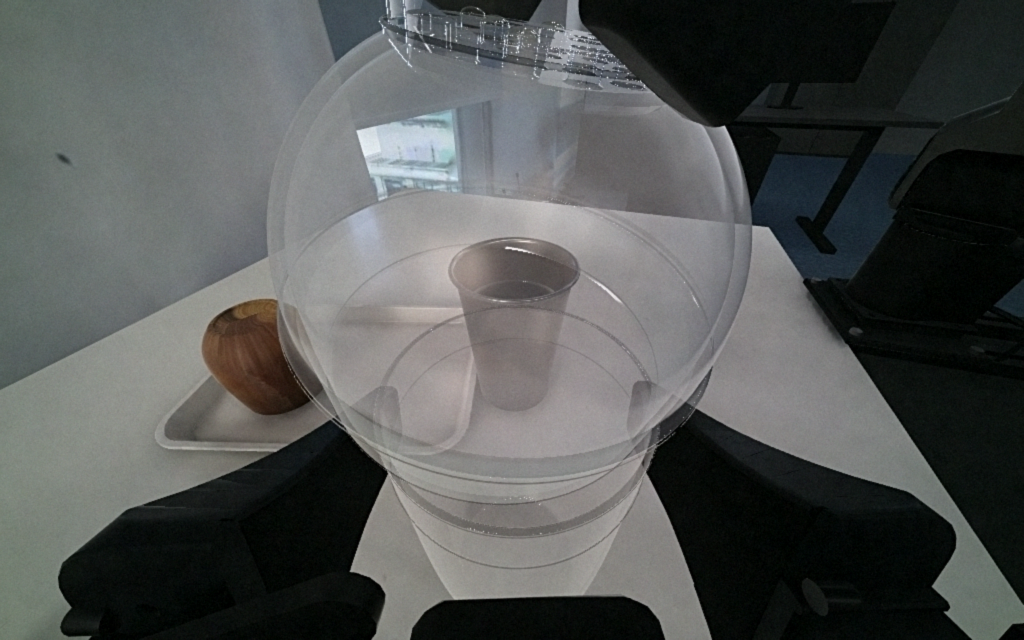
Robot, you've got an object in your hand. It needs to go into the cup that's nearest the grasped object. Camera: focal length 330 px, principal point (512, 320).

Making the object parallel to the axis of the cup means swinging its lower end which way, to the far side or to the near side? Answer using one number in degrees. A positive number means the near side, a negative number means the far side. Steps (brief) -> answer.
If it were straight, the object would be seen about 50° from end-on
It's seen about 43° from end-on
Its rear end leans 50 - 43 = 7° to the near side, so its lower end points to the far side
=> +7

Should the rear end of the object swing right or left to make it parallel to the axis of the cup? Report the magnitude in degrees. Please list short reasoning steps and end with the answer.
Lower end at (500, 331)
50 mm back along its center line: (532, 109)
If it were straight, that would be at (491, 100)
The difference has a component of 40.8 px right
At about 6.29 px/mm, that's 40.8 / 6.29 = 6.5 mm
Its rear end leans asin(6.5 / 50) = 7° that way, so its lower end points left
=> Left, 7°

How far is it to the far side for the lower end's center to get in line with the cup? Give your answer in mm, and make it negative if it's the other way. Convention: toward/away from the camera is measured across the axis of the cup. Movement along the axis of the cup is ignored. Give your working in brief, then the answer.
Lower end at (500, 331), cup at (516, 383)
Gap along the axis ≈ 25.3 mm
Pushed straight in, it lands at (502, 395)
Its miss has a component of 11.4 px to the near side
Scale that way ≈ 2.51 px/mm
Offset = 11.4 / 2.51 = 4.5 mm
=> +4.5

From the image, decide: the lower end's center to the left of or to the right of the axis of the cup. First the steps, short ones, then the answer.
Lower end at (500, 331), cup at (516, 383)
Gap along the axis ≈ 25.3 mm
Pushed straight in, it lands at (502, 395)
Its miss has a component of 13.8 px left
Scale that way ≈ 3.22 px/mm
Offset = 13.8 / 3.22 = 4.3 mm
=> Left
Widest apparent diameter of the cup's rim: 273 px
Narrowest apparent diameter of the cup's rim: 220 px
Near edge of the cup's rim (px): (521, 529)
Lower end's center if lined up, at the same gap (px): (516, 320)
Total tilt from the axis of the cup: 10°
